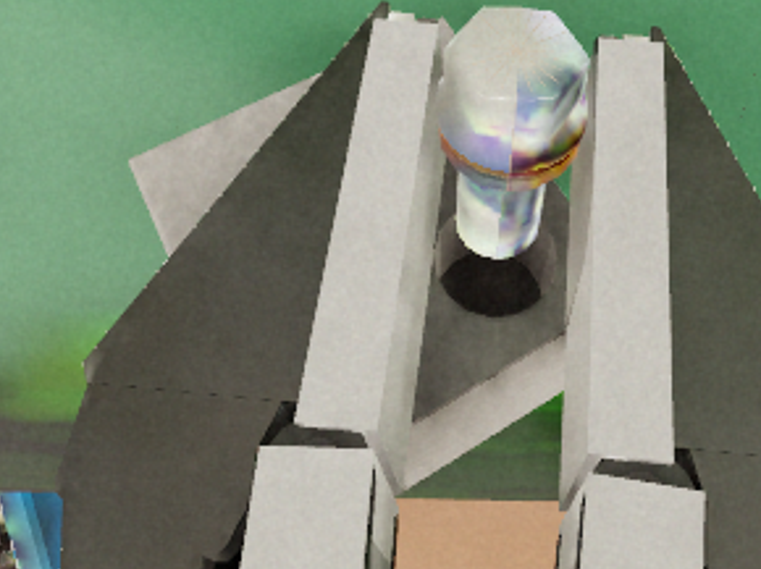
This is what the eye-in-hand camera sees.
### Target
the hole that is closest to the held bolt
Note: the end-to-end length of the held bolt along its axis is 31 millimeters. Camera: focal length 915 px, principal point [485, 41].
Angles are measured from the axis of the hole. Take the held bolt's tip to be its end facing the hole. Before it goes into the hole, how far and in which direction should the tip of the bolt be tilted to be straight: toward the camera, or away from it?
9° away from the camera
